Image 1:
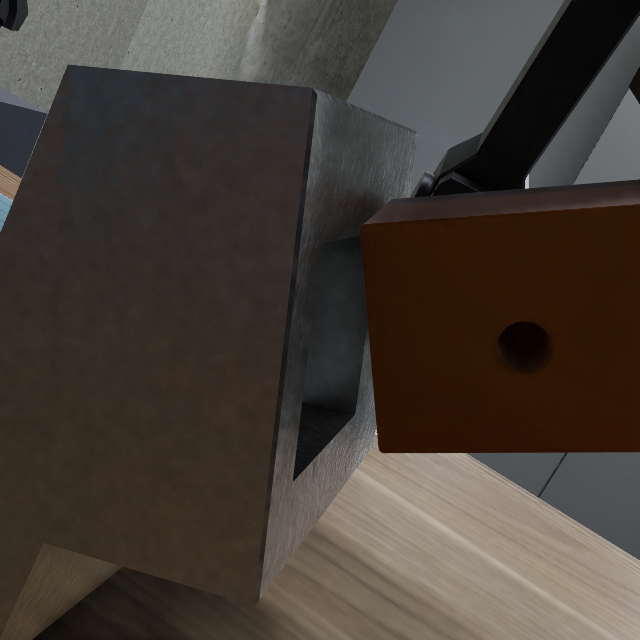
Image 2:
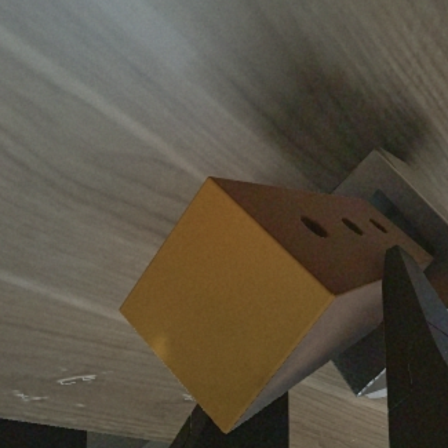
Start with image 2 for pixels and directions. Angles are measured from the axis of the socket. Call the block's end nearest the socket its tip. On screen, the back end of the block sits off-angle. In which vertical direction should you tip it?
Up
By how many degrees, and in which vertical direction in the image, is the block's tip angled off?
10° up
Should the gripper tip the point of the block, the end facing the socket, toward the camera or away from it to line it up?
Toward the camera
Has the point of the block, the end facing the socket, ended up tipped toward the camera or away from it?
Away from it
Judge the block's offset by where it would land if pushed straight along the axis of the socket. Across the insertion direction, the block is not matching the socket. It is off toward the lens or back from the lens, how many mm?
Toward the lens, 3.7 mm.
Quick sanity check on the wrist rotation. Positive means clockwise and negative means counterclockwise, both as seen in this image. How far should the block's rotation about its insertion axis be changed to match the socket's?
5°
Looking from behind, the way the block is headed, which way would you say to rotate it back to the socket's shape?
Clockwise.
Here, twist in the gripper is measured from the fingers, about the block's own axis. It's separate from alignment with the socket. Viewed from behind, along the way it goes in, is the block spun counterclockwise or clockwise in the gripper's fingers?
counterclockwise
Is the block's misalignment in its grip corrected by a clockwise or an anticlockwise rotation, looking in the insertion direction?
Clockwise
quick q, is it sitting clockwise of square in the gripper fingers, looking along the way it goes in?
no
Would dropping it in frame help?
No
